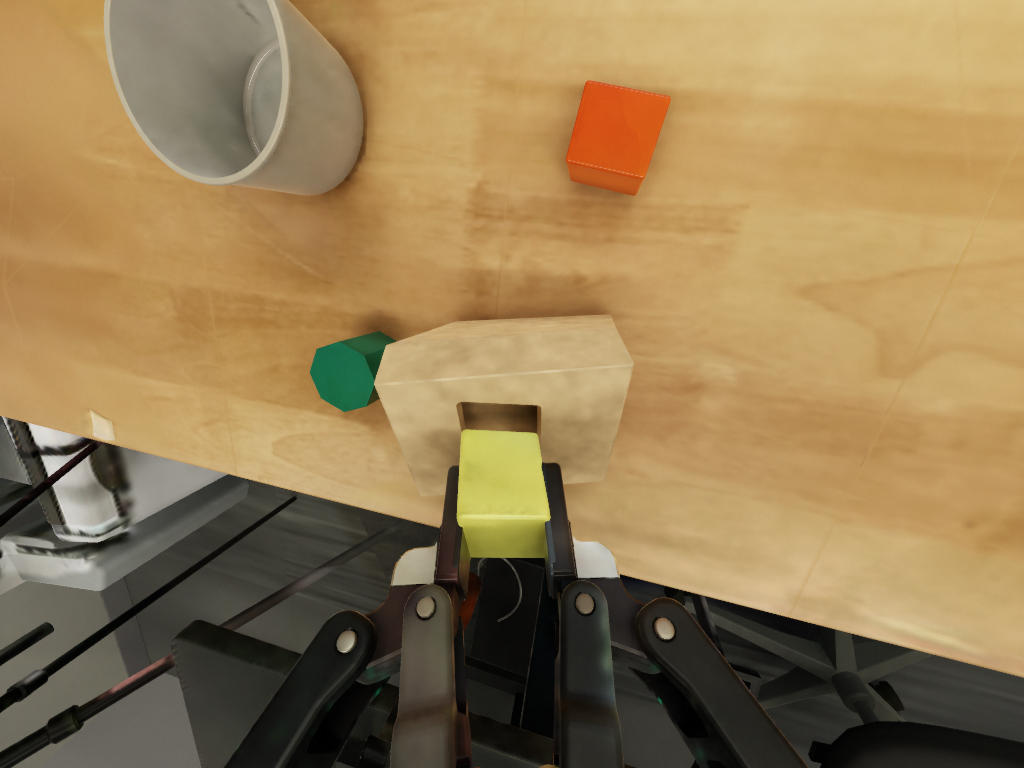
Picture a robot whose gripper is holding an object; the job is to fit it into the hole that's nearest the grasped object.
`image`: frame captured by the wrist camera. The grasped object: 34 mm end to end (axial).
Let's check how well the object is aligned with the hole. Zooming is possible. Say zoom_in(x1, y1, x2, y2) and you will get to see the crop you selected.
zoom_in(380, 360, 590, 570)
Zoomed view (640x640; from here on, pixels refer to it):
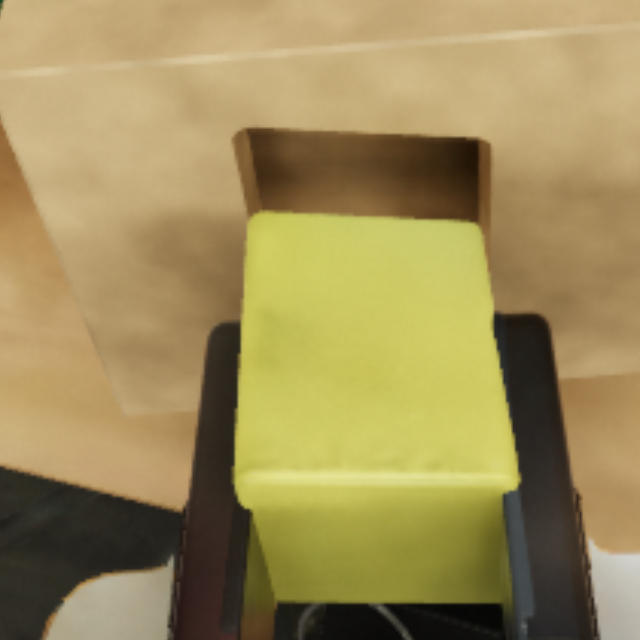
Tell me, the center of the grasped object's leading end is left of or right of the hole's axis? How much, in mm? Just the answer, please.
Left, 0.4 mm
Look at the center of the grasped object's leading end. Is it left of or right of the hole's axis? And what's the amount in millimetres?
Left, 0.4 mm
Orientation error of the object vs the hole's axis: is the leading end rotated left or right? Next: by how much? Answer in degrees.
Right, 1°
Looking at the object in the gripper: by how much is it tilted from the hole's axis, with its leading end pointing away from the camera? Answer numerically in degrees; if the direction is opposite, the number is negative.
1
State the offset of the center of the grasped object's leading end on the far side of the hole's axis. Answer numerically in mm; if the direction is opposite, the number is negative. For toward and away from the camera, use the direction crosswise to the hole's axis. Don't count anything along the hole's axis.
3.4
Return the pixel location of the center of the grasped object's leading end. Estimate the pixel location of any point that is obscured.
(372, 286)
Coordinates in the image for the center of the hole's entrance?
(370, 217)
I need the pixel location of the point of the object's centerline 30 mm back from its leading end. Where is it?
(382, 512)
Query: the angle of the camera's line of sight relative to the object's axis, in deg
53°
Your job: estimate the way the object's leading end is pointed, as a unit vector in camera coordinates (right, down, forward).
[-0.06, -0.67, 0.74]
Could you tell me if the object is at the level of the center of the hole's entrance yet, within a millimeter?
No
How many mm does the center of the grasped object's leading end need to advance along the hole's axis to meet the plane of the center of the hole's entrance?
8.6 mm
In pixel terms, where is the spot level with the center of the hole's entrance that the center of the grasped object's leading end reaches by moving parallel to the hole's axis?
(368, 234)
